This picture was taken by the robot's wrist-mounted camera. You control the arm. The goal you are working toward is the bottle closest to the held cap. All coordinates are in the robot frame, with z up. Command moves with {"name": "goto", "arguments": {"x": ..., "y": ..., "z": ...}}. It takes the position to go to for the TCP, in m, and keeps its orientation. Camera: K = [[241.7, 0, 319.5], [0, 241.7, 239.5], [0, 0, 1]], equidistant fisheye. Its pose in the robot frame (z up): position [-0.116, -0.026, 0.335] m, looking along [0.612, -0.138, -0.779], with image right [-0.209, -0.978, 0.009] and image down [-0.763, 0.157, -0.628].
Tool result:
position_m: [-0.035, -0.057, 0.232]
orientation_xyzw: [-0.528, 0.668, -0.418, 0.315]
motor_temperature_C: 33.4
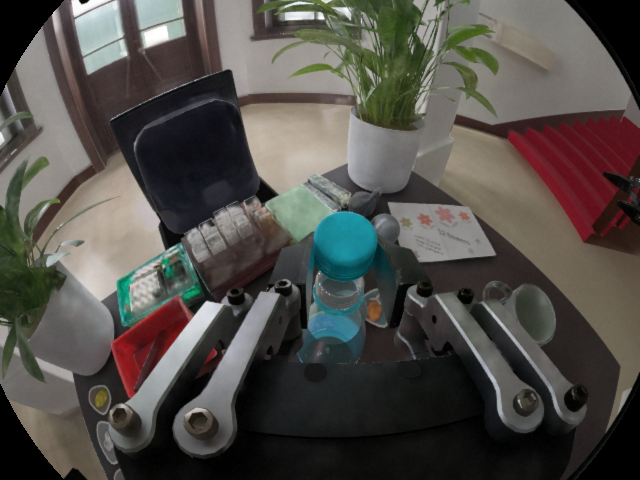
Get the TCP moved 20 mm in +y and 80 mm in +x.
{"name": "goto", "arguments": {"x": 0.045, "y": -0.037, "z": 0.232}}
